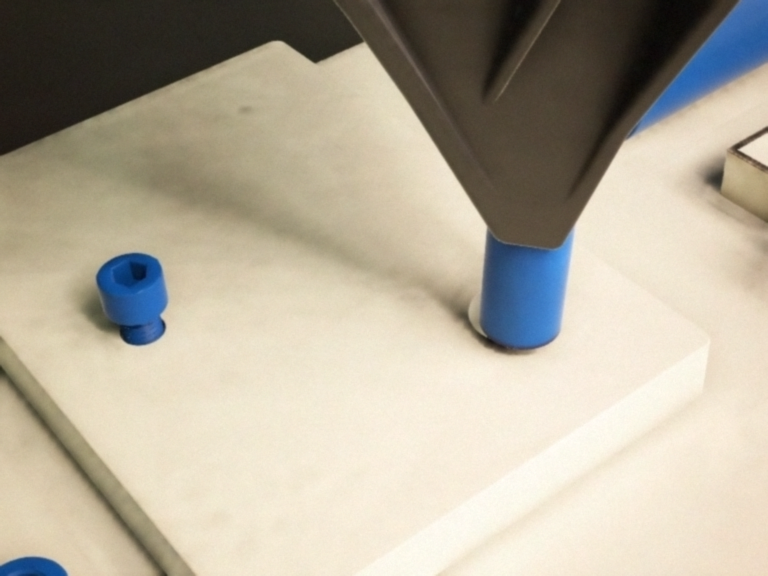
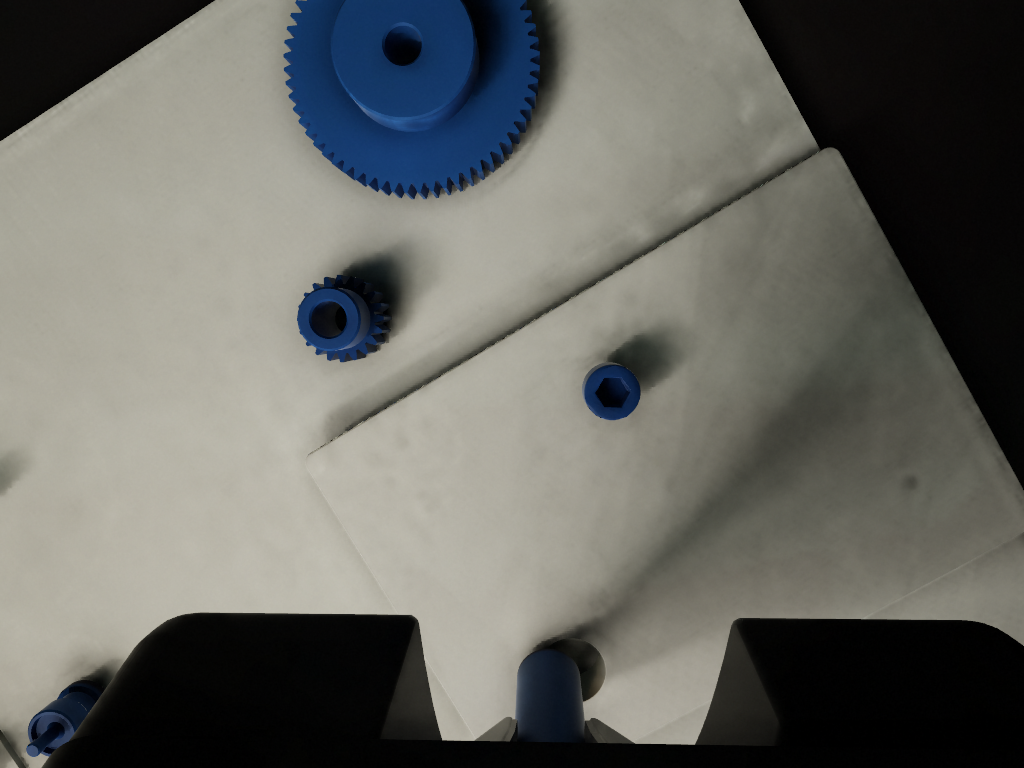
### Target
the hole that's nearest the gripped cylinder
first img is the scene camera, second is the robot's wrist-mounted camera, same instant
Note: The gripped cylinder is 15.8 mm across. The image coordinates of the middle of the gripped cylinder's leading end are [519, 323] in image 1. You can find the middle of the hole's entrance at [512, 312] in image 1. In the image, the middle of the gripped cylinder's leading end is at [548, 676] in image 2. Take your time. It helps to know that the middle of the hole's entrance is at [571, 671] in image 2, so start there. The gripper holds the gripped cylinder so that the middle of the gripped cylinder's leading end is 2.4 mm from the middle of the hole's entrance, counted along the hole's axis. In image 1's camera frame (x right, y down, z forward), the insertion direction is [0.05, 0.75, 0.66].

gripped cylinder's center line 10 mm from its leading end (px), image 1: [524, 283]
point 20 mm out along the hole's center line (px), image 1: [514, 233]
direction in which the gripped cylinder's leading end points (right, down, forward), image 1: [-0.02, 0.75, 0.66]
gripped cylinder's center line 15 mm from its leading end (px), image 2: [549, 713]
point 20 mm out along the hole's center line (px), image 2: [576, 715]
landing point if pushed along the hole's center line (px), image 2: [548, 671]
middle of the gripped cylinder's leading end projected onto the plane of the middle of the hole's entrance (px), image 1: [519, 332]
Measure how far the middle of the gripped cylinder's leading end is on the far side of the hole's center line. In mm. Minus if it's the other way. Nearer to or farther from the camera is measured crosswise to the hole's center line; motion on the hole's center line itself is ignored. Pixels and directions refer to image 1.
-6
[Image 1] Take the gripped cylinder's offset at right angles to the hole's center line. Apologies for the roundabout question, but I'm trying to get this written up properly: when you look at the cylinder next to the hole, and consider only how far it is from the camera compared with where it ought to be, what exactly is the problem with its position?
It's too close to the camera
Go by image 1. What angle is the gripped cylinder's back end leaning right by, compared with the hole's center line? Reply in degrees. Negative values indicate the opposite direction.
3.9
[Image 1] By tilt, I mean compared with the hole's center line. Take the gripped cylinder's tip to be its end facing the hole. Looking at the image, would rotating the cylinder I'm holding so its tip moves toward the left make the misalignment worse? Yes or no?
Yes
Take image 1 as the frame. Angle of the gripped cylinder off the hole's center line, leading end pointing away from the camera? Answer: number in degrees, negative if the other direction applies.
-0.5
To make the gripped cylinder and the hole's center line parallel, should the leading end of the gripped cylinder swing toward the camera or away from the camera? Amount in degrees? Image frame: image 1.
0.5° away
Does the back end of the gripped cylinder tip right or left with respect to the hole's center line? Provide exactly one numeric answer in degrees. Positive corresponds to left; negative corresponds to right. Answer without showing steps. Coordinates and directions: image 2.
0.6
